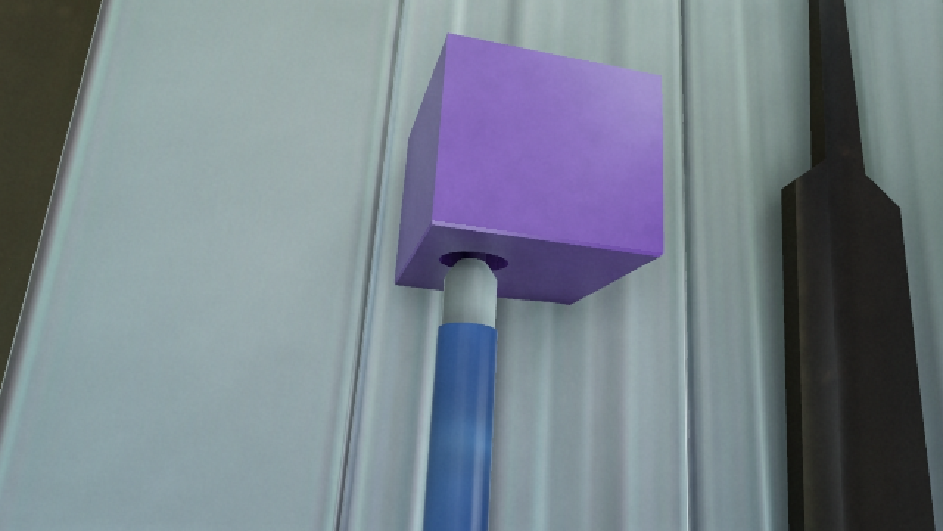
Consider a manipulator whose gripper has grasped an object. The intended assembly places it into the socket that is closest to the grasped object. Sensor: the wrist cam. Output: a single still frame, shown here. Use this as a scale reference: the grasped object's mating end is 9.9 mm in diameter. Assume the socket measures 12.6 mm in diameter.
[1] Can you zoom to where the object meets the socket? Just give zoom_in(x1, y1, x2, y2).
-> zoom_in(280, 120, 600, 440)
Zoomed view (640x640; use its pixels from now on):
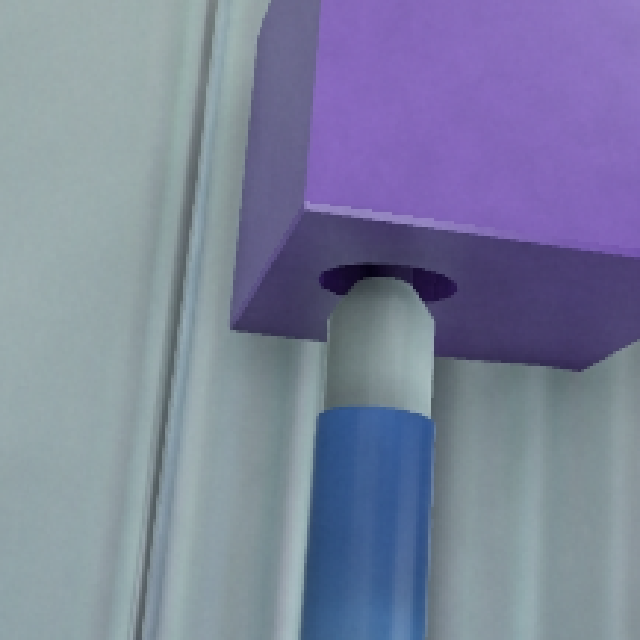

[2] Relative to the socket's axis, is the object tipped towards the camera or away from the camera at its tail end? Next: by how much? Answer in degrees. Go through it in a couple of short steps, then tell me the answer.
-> If it were straight, the object would be seen about 74° from end-on
It's seen about 70° from end-on
Its tail end leans 74 - 70 = 4° towards the camera, so its leading end points away from the camera
Final answer: 4 deg towards

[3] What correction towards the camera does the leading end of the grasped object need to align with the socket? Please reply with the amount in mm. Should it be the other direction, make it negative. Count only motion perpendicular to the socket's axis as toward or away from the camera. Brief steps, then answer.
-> Leading end at (383, 287), socket at (387, 284)
Gap along the axis ≈ 2.1 mm
Pushed straight in, it lands at (385, 263)
Its miss has a component of 20.6 px towards the camera
Scale that way ≈ 3.22 px/mm
Offset = 20.6 / 3.22 = 6.4 mm
Final answer: -6.4

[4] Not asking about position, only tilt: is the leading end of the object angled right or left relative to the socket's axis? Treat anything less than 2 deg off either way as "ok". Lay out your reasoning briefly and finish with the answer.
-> Leading end at (383, 287)
20 mm back along its center line: (369, 517)
If it were straight, that would be at (367, 520)
The difference has a component of 1.8 px right
At about 12.21 px/mm, that's 1.8 / 12.21 = 0.1 mm
Its tail end leans asin(0.1 / 20) = 0° that way
Final answer: ok
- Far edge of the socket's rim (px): (386, 303)
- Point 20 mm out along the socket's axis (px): (373, 504)
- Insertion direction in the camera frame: [0.06, -0.96, 0.27]
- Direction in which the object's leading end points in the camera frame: [0.06, -0.94, 0.34]
